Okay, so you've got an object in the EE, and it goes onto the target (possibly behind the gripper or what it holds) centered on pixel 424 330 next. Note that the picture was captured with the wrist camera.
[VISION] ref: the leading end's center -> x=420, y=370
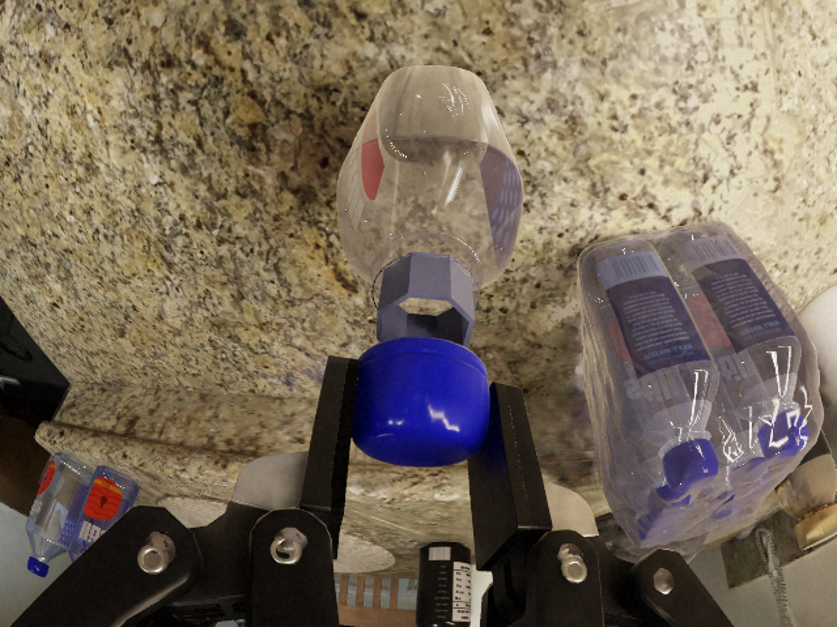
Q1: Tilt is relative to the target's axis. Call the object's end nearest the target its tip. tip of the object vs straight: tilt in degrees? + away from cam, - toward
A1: -8°
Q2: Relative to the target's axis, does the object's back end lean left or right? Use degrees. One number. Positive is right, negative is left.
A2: 0
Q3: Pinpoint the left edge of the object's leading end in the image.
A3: x=356, y=366
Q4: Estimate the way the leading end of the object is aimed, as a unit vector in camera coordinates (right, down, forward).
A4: [0.05, -0.80, 0.60]
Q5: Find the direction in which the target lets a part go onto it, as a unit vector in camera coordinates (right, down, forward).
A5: [0.05, -0.70, 0.71]
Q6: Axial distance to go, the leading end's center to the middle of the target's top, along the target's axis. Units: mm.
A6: 13.1 mm
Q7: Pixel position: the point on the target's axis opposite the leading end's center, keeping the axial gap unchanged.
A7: x=422, y=370
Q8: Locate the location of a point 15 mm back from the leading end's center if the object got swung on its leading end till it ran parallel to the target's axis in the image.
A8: x=417, y=424
